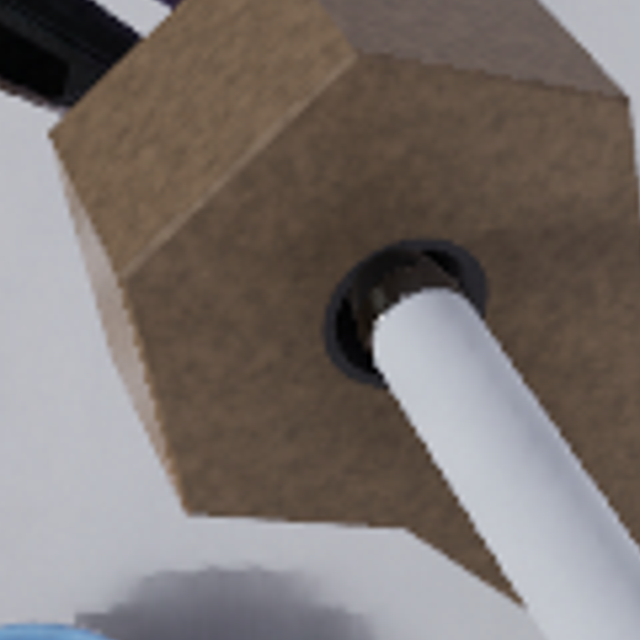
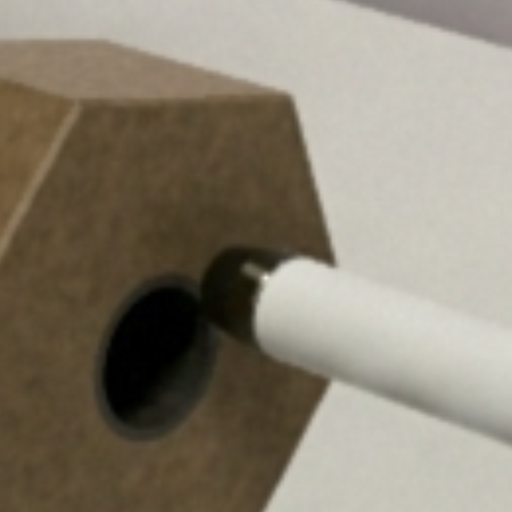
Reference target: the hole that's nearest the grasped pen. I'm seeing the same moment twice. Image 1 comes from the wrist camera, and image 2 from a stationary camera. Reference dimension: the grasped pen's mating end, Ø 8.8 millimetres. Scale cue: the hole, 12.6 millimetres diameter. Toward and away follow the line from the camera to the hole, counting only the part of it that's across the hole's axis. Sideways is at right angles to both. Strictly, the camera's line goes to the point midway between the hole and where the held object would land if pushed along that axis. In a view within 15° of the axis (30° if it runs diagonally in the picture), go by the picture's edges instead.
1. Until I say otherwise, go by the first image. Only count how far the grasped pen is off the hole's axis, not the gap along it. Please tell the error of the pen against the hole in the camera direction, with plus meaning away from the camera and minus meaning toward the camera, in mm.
-7.8 mm
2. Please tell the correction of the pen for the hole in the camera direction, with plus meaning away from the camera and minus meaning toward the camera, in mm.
+7.8 mm
